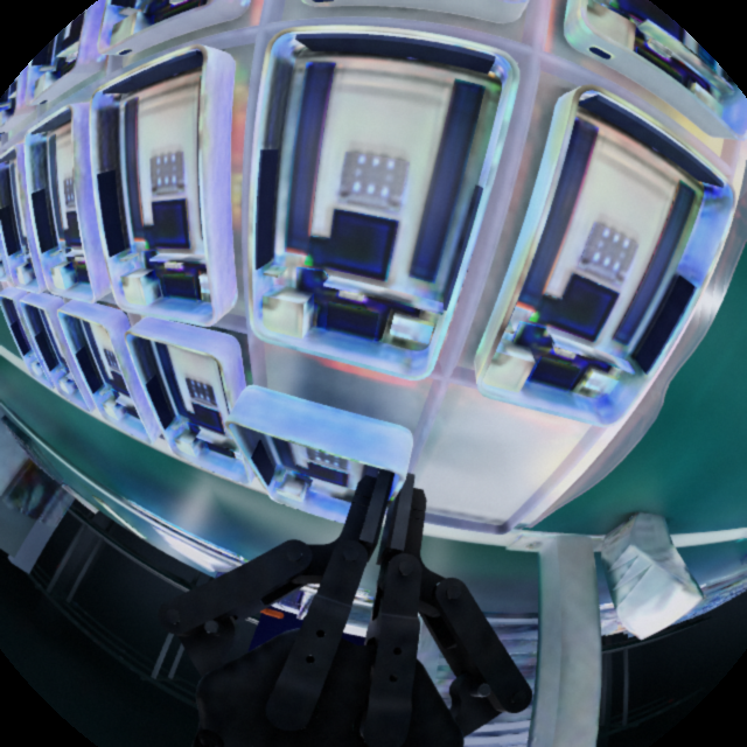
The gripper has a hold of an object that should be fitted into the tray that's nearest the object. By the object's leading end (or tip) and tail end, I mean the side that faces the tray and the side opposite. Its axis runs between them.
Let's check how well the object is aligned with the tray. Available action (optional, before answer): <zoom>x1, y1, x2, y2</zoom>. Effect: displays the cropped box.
<zoom>180, 300, 490, 610</zoom>
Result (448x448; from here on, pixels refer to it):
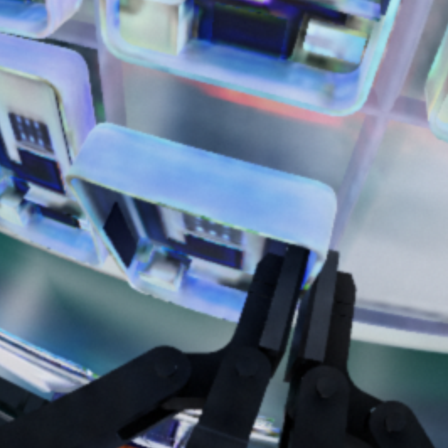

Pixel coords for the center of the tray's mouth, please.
[221, 211]

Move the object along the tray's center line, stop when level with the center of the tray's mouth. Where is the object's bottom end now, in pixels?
[224, 206]

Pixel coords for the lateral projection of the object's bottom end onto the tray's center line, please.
[212, 236]

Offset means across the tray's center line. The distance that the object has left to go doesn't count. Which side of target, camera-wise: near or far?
Near.

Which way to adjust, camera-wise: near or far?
Far.

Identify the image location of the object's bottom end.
[215, 230]

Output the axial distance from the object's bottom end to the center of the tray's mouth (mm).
11.5 mm

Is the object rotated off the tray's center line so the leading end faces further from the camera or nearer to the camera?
Nearer

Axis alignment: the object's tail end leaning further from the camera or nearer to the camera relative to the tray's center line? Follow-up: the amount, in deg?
Further, 12°

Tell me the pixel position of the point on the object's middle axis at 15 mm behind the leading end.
[201, 269]

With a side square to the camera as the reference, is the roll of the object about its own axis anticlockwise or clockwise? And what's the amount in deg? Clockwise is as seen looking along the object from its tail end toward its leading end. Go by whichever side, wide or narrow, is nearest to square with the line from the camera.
Anticlockwise, 8°

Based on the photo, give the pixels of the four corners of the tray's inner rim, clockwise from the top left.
[105, 51], [377, 116], [300, 308], [134, 262]
